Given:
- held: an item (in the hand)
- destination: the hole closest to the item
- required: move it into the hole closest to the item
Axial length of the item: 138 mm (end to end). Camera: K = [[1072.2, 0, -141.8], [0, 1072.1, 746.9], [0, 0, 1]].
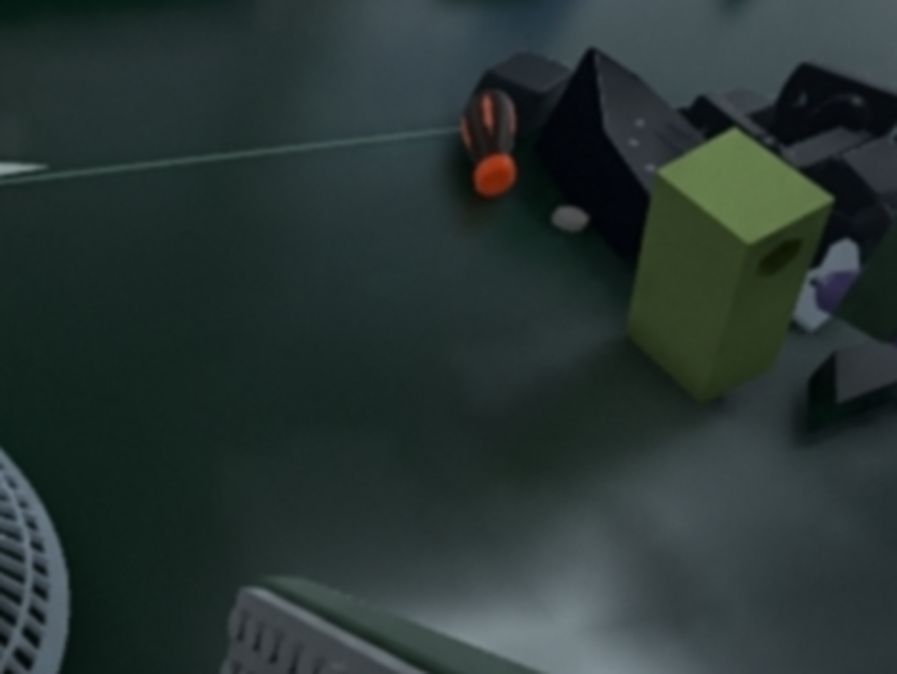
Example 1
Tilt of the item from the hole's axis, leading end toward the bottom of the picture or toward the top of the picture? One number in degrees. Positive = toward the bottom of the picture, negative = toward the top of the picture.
8
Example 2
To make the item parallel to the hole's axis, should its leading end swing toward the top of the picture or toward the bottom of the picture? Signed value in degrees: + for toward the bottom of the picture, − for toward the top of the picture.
-8
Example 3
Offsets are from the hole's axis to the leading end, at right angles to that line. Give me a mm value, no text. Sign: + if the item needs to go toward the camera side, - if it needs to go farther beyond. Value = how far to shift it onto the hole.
7.2
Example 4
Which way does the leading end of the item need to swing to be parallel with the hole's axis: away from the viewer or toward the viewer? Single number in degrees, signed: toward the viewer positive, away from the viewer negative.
4
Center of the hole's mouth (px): [778, 258]
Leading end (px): [827, 284]
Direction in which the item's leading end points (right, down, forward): [-0.26, -0.71, 0.66]
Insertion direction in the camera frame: [-0.26, -0.80, 0.53]
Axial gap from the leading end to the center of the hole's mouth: 18.5 mm
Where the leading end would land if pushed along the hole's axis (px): [793, 257]
